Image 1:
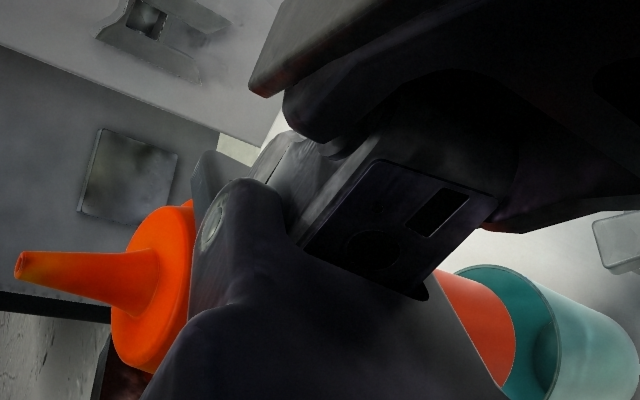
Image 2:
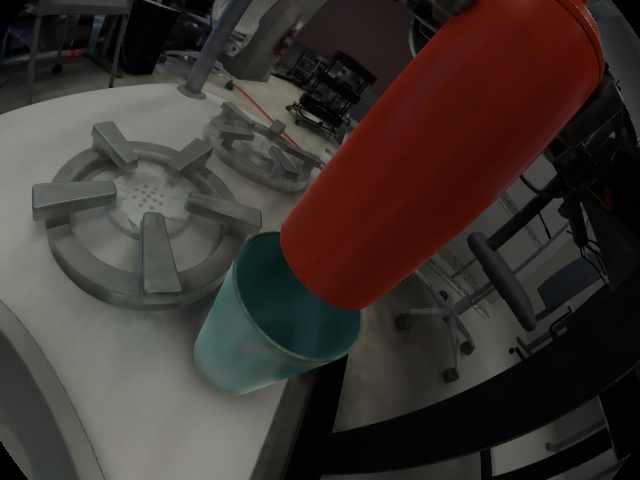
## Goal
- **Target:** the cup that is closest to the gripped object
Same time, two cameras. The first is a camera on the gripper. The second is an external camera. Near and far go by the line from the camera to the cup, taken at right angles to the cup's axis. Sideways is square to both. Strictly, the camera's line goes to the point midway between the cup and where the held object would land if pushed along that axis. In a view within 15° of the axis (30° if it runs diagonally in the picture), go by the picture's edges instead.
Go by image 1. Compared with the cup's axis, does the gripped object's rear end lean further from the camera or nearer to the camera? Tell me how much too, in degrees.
0 deg
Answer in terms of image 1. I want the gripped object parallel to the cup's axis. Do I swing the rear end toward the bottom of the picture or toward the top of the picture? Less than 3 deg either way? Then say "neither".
neither
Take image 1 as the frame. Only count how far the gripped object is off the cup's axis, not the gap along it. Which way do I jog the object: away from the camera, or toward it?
away
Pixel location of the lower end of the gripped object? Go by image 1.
[459, 341]
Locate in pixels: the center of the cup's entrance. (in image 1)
[480, 344]
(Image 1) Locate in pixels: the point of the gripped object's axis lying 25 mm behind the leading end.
[399, 330]
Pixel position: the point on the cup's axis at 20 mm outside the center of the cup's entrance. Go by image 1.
[438, 337]
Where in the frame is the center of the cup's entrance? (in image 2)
[305, 289]
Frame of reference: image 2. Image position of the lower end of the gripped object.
[331, 258]
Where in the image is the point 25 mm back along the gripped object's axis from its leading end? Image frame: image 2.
[392, 196]
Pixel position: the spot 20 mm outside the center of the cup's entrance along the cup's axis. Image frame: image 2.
[346, 249]
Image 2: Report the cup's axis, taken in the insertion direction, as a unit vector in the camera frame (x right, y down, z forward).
[-0.58, 0.63, 0.52]
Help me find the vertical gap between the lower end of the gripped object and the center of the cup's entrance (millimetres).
13.5 mm
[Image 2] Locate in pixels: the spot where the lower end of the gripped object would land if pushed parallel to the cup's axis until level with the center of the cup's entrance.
[305, 284]
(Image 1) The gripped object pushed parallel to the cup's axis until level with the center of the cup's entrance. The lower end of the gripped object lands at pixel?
[486, 346]
